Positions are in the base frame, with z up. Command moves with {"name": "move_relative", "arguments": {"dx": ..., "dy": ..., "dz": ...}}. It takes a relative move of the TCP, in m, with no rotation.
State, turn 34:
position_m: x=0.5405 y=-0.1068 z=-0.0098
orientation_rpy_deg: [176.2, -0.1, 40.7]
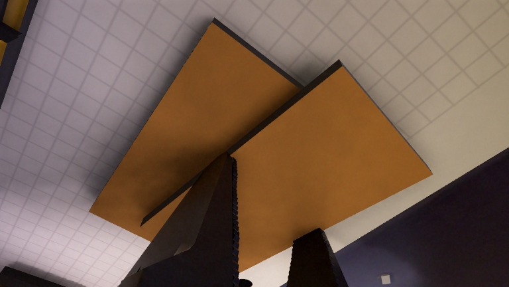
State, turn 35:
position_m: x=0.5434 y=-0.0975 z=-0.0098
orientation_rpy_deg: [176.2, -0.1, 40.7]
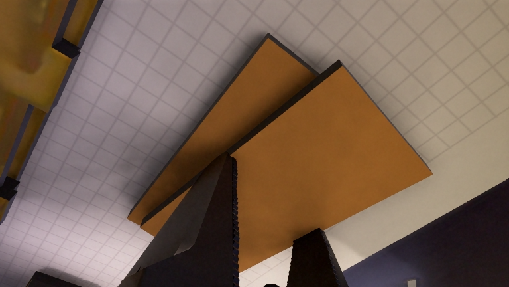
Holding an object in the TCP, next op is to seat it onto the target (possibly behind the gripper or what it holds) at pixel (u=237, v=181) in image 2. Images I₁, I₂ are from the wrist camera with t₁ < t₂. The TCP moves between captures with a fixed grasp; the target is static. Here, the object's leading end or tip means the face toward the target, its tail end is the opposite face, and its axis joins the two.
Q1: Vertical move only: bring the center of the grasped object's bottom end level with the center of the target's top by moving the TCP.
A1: {"name": "move_relative", "arguments": {"dx": 0.0000, "dy": 0.0000, "dz": -0.0011}}

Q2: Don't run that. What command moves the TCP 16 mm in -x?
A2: {"name": "move_relative", "arguments": {"dx": -0.0160, "dy": 0.0000, "dz": 0.0000}}
